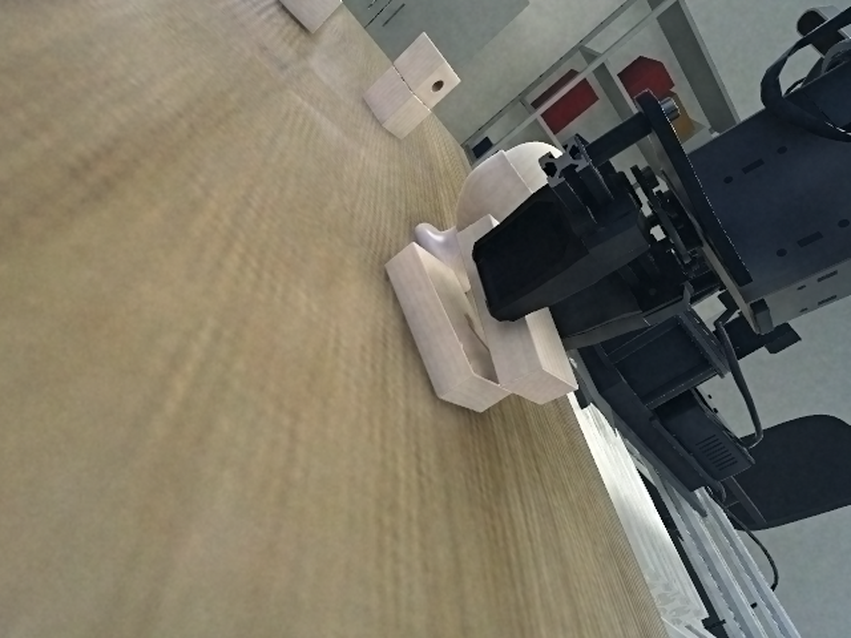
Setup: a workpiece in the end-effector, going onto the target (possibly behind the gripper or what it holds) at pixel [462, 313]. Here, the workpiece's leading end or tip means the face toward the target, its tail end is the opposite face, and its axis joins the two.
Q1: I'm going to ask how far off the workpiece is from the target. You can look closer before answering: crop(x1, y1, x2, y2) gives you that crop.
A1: crop(300, 190, 610, 500)
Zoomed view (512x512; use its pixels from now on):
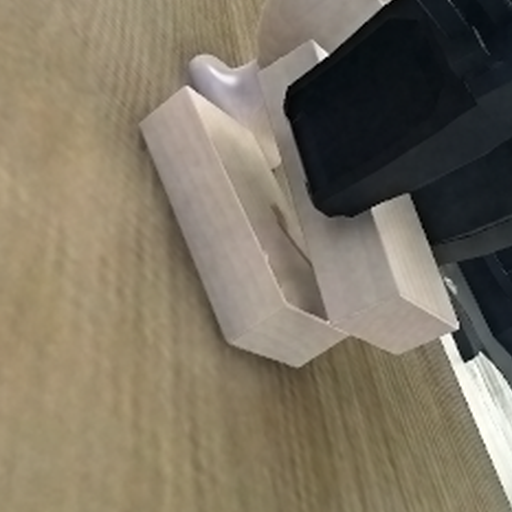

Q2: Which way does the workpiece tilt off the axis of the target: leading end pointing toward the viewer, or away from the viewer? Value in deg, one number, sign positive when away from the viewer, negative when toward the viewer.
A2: 6

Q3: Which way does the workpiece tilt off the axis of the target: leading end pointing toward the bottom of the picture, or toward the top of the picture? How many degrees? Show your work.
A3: Leading end at (323, 211)
10 mm back along its center line: (364, 190)
If it were straight, that would be at (362, 184)
The difference has a component of 6.1 px toward the bottom of the picture
At about 4.89 px/mm, that's 6.1 / 4.89 = 1.2 mm
Its tail end leans asin(1.2 / 10) = 7° that way, so its leading end points toward the top of the picture
So: 7° up

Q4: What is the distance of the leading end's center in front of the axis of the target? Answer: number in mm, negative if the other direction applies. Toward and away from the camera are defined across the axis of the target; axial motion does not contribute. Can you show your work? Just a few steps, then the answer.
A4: Leading end at (323, 211), target at (267, 204)
Gap along the axis ≈ 10.5 mm
Pushed straight on, it lands at (284, 239)
Its miss has a component of 6.9 px toward the viewer
Scale that way ≈ 1.28 px/mm
Offset = 6.9 / 1.28 = 5.4 mm
So: 5.4

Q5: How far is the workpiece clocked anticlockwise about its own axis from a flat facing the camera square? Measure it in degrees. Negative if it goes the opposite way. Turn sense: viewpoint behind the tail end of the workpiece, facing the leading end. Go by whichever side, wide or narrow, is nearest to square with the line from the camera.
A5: -30
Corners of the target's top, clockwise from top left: (184, 81), (253, 131), (355, 335), (287, 303)
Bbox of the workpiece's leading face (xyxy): [253, 73, 396, 356]
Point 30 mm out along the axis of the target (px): (379, 123)
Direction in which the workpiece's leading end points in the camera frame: [-0.79, 0.44, 0.43]
